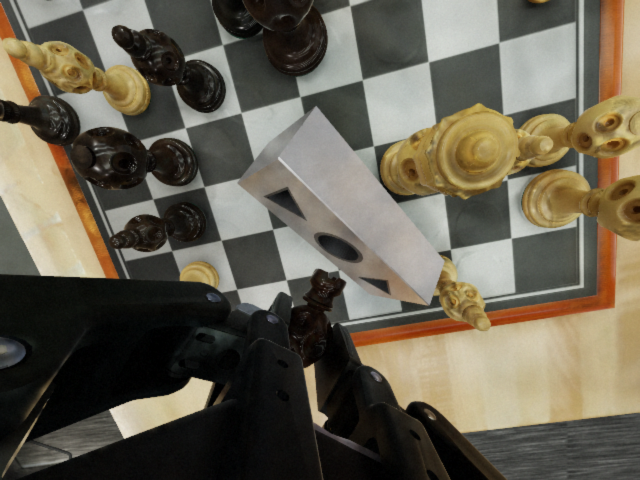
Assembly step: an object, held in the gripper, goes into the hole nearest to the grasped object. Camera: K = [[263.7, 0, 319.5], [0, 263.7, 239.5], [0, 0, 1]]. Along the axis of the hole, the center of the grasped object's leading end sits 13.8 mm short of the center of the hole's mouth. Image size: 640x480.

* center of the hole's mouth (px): (337, 248)
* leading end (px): (331, 274)
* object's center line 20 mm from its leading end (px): (313, 314)
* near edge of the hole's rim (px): (341, 240)
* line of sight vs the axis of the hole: 69°
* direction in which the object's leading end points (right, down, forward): [0.42, -0.89, 0.18]
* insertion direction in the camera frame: [0.46, -0.81, 0.36]
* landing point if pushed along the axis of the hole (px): (343, 250)

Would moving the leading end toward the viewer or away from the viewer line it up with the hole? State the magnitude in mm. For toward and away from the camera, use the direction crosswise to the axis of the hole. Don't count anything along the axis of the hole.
1.0 mm away

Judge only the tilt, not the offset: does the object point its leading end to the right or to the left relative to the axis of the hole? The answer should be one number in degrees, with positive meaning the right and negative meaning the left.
-3

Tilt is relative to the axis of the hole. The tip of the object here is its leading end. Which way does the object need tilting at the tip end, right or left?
Right

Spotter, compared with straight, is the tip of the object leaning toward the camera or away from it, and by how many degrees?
Toward the camera, 11°

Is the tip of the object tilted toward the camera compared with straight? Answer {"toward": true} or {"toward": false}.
{"toward": true}
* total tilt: 12°
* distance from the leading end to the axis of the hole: 3.2 mm
